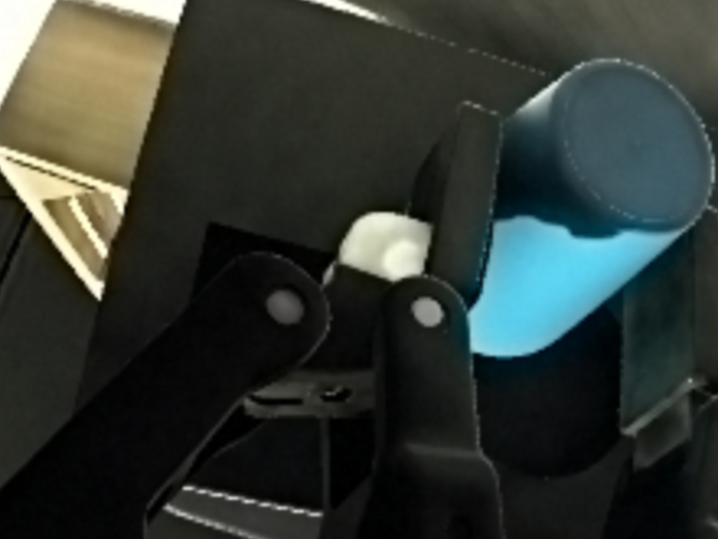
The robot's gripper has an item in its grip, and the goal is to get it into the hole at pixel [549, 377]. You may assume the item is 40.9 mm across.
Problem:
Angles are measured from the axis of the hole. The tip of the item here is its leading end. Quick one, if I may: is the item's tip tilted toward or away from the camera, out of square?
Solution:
Toward
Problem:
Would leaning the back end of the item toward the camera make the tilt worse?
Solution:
No
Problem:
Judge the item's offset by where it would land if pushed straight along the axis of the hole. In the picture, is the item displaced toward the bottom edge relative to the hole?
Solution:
No
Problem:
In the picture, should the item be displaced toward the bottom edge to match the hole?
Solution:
Yes
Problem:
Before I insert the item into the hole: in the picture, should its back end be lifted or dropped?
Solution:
Dropped
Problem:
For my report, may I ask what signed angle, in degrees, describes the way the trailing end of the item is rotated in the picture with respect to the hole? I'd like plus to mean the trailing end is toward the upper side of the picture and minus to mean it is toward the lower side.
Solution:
+5°
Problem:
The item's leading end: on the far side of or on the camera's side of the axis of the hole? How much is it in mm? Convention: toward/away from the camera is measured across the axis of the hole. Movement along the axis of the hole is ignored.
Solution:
camera's side, 4.3 mm
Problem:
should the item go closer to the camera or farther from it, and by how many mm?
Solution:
farther from the camera, 4.3 mm
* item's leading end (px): (494, 257)
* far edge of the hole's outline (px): (627, 340)
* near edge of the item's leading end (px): (406, 289)
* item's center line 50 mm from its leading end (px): (625, 152)
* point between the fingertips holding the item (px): (572, 184)
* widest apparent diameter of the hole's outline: 201 px
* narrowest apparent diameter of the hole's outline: 180 px
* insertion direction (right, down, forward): [-0.31, 0.33, 0.89]
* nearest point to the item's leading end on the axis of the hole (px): (563, 373)
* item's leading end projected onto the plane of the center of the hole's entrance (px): (482, 264)
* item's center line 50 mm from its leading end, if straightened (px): (621, 181)
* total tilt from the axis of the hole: 6°
